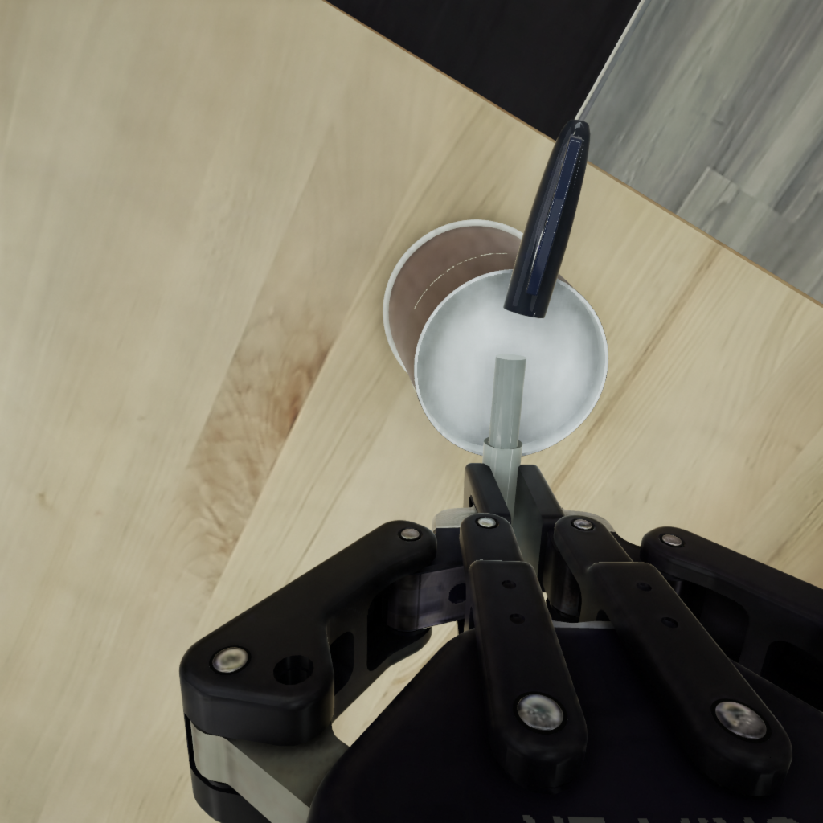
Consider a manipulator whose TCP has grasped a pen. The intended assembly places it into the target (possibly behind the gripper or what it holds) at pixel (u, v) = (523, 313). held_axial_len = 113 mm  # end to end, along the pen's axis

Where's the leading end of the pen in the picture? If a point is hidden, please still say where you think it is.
(510,357)
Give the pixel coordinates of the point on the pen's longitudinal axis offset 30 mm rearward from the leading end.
(502,452)
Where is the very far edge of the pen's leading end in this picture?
(511,354)
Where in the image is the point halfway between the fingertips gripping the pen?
(498,492)
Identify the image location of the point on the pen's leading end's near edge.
(510,359)
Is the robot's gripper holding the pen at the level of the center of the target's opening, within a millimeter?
no
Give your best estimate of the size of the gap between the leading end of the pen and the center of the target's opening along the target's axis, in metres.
0.0128 m
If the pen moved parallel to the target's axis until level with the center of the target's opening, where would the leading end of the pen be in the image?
(523,314)
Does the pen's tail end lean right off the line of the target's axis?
yes
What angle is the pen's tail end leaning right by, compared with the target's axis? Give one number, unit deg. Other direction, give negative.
+11
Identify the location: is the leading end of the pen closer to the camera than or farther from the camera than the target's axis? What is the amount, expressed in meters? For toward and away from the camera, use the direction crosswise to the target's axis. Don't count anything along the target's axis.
Can't tell exactly from this view: probably between 0.0090 m closer and 0.0030 m farther. I'd look again from closer, or from another side.
